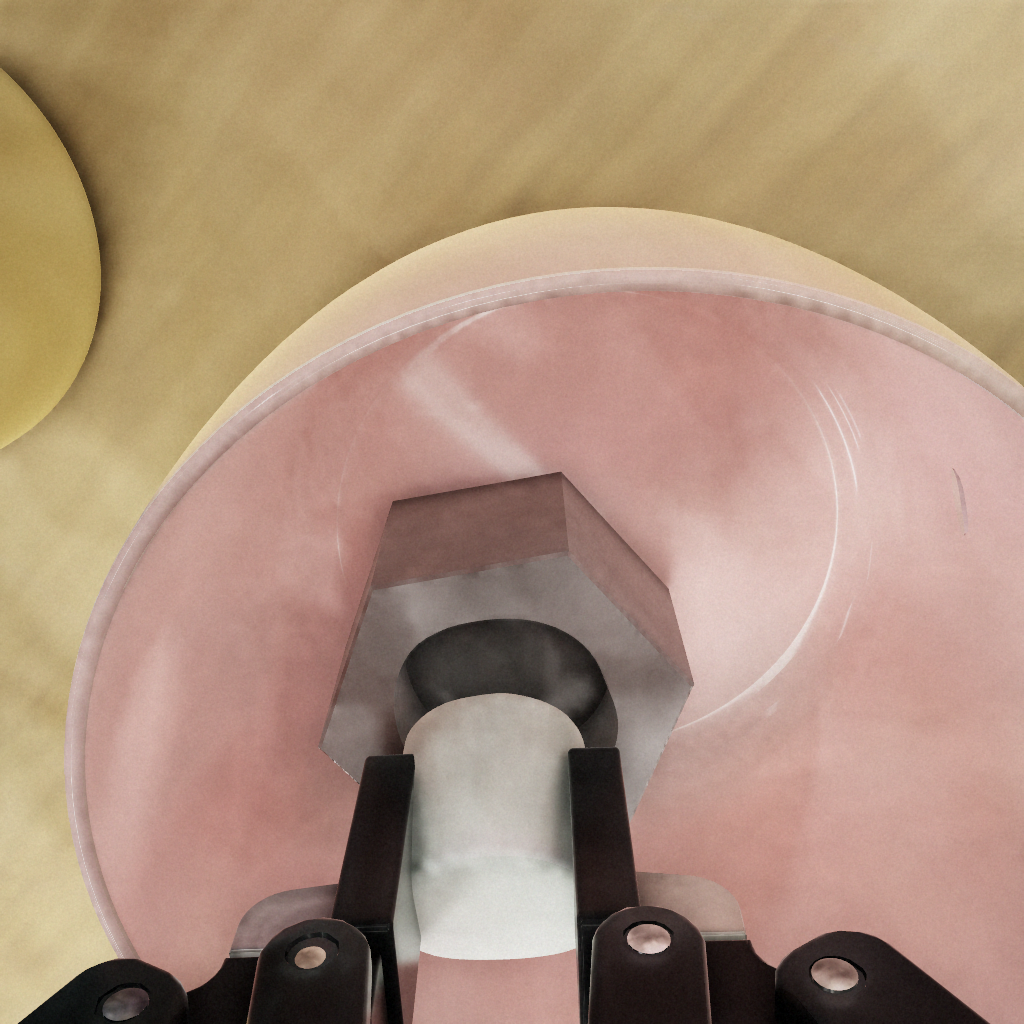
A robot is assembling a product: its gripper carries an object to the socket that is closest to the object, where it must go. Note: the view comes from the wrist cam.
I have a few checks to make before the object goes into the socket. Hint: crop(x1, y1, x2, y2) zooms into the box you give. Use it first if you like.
crop(230, 464, 790, 1024)
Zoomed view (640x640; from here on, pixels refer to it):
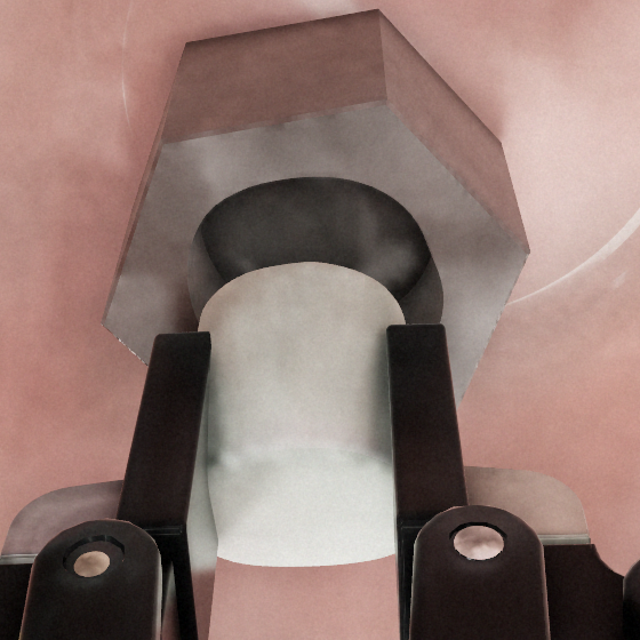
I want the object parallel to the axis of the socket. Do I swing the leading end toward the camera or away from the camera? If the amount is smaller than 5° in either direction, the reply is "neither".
away
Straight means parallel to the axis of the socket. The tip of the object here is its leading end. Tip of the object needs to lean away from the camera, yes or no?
Yes
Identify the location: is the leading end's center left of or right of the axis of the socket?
left
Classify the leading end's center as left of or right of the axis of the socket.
left
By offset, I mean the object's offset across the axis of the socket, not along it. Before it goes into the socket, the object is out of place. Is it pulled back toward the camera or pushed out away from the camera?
Pushed out
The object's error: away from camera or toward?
Away from the camera.
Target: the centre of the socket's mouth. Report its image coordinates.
[312, 290]
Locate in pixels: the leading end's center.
[305, 322]
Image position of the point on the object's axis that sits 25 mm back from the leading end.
[305, 491]
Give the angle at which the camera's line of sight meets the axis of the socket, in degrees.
33°
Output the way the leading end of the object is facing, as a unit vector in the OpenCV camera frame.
[-0.01, -0.66, 0.75]
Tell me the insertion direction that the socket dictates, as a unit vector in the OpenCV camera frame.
[0.00, -0.38, 0.92]
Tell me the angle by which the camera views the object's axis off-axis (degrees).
53°
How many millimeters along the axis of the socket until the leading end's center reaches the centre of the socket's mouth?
4 mm
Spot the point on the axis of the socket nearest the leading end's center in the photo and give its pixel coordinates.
[312, 306]
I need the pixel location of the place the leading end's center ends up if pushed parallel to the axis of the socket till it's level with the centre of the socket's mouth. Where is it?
[305, 305]
